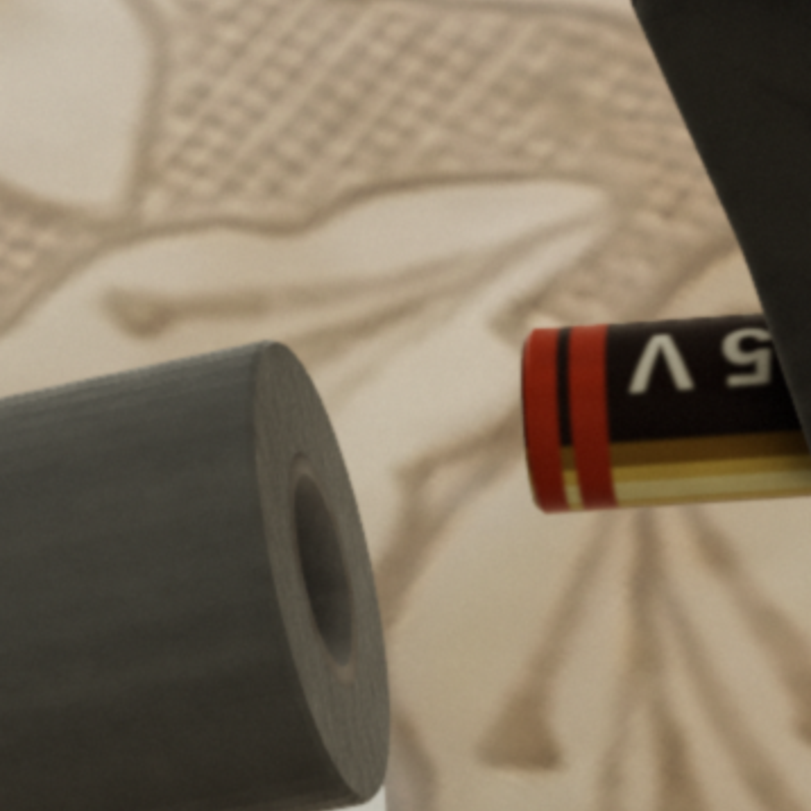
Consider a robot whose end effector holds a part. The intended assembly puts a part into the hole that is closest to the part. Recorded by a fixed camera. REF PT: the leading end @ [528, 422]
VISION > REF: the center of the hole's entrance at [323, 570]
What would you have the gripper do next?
Swing the part's rear end 8° up in the image and 5° closer to the camera, pivoting on its leading end. Shift the part 7.9 mm down in the image and 6.5 mm farther from the camera. Then push it straight in.
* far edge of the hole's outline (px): [343, 565]
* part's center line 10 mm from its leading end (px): [659, 413]
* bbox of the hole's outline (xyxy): [294, 474, 351, 666]
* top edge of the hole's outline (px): [303, 473]
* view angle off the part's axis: 84°
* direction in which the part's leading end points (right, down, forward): [-0.98, 0.06, 0.18]
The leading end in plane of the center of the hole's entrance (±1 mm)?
no
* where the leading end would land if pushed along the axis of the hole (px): [285, 474]
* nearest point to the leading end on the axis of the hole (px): [564, 519]
